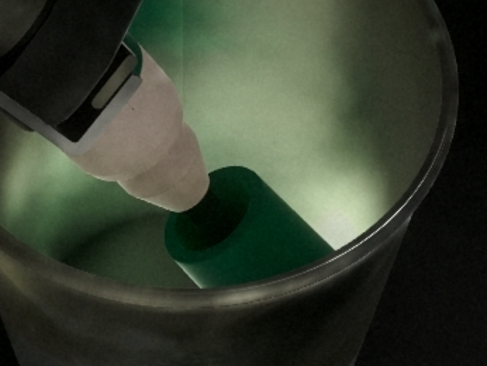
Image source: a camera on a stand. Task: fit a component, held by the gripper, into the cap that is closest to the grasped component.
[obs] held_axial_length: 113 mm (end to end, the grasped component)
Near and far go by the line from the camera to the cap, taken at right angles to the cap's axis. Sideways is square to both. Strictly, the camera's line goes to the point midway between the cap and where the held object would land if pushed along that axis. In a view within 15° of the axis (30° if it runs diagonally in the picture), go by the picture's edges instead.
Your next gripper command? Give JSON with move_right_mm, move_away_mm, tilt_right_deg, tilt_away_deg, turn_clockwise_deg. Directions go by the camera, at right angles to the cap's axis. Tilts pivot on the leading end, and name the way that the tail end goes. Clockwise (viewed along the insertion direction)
{"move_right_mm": 0.0, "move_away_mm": 5.5, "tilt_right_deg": -1, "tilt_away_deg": 2, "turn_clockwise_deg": 0}
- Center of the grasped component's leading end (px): (213, 214)
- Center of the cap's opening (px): (212, 213)
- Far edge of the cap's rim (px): (192, 193)
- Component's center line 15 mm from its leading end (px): (153, 150)
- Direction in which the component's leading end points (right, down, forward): [0.53, 0.53, 0.66]
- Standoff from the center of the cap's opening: 4.0 mm
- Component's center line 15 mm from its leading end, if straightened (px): (150, 150)
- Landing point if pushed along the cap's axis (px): (229, 231)
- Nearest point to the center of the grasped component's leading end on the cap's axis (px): (196, 197)
